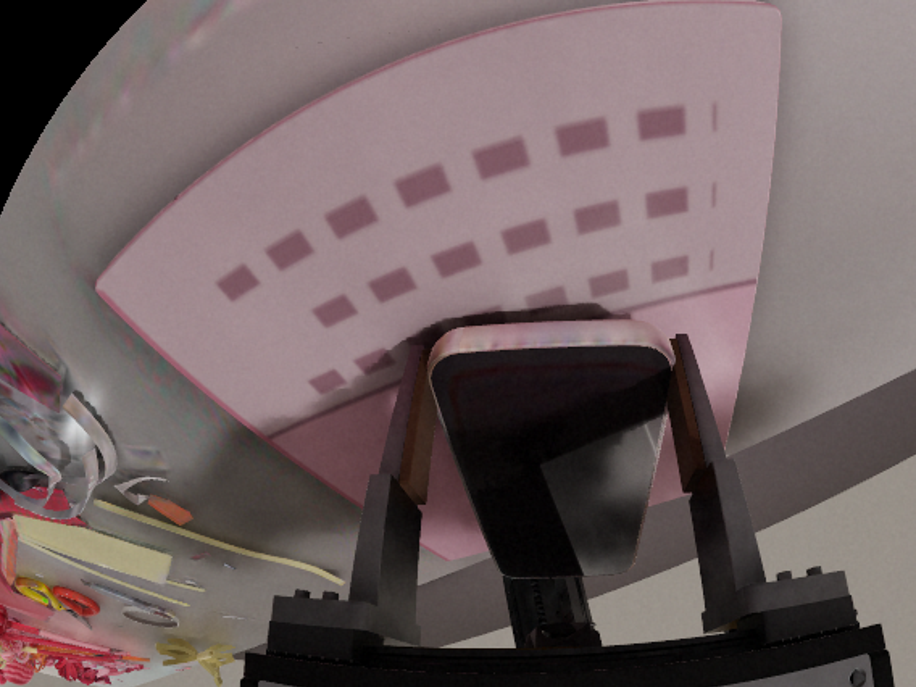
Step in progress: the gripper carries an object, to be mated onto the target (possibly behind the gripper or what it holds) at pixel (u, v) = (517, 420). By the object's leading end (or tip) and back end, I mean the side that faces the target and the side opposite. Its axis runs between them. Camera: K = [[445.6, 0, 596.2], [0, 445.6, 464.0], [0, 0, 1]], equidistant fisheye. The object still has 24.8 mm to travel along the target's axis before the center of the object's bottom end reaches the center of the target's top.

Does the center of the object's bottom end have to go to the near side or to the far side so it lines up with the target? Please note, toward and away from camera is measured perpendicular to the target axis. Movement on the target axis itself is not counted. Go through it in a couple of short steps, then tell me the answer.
Leading end at (559, 477), target at (517, 420)
Gap along the axis ≈ 24.8 mm
Pushed straight on, it lands at (548, 430)
Its miss has a component of 16.1 px to the far side
Scale that way ≈ 1.27 px/mm
Offset = 16.1 / 1.27 = 12.7 mm
Final answer: Near side
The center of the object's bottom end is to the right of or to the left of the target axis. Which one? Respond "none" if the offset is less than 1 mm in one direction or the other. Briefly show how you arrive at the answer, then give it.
Leading end at (559, 477), target at (517, 420)
Gap along the axis ≈ 24.8 mm
Pushed straight on, it lands at (548, 430)
Its miss has a component of 28.8 px right
Scale that way ≈ 2.25 px/mm
Offset = 28.8 / 2.25 = 12.8 mm
Final answer: Right
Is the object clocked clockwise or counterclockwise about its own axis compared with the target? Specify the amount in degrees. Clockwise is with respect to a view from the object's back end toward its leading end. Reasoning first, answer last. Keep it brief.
Across its leading end, its midline runs from (473, 481) to (645, 474)
Matched to the target, that would run from (478, 490) to (645, 464)
So it's rolled about 11° clockwise
Final answer: 11° clockwise
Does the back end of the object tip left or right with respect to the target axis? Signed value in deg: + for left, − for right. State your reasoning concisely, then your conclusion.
Leading end at (559, 477)
10 mm back along its center line: (559, 497)
If it were straight, that would be at (563, 498)
The difference has a component of 4.0 px left
At about 2.39 px/mm, that's 4.0 / 2.39 = 1.7 mm
Its back end leans asin(1.7 / 10) = 10° that way, so its leading end points right
Final answer: 10
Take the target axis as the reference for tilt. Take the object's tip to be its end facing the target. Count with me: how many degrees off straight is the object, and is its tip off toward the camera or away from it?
8 degrees, away from the camera.
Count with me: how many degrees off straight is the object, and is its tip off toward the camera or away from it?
8 degrees, away from the camera.
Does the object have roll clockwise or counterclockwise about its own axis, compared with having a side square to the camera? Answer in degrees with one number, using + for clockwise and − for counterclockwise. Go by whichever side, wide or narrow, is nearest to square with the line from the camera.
-2
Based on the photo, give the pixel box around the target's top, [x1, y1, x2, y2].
[89, 4, 784, 562]
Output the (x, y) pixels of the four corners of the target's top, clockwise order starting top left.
(89, 288), (784, 4), (717, 486), (446, 562)
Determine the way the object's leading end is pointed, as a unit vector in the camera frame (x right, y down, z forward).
[-0.07, -0.80, 0.60]
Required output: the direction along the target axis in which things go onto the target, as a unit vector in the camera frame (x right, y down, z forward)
[-0.24, -0.85, 0.47]
